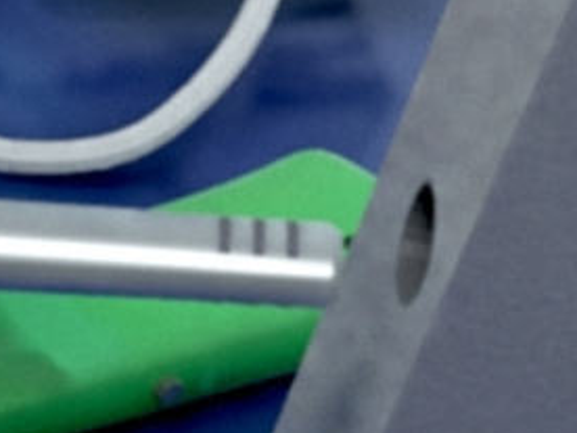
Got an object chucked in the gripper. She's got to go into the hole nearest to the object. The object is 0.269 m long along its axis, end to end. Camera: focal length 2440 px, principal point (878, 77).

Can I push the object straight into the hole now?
Not yet. Tilt the object's rear end 9 degrees up in the image and 4 degrees towards the camera, pivoting on its leading end. Shift the object 3 mm up in the image and 2 mm away from the camera. Then guide it straight in.
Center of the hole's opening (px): (416, 244)
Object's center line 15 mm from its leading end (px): (147, 260)
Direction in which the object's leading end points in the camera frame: [0.94, 0.07, 0.35]
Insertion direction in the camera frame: [0.89, 0.22, 0.39]
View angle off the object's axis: 82 degrees
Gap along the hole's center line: 6 mm
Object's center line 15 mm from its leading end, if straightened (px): (153, 231)
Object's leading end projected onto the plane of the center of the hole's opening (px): (412, 282)
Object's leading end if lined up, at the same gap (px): (344, 229)
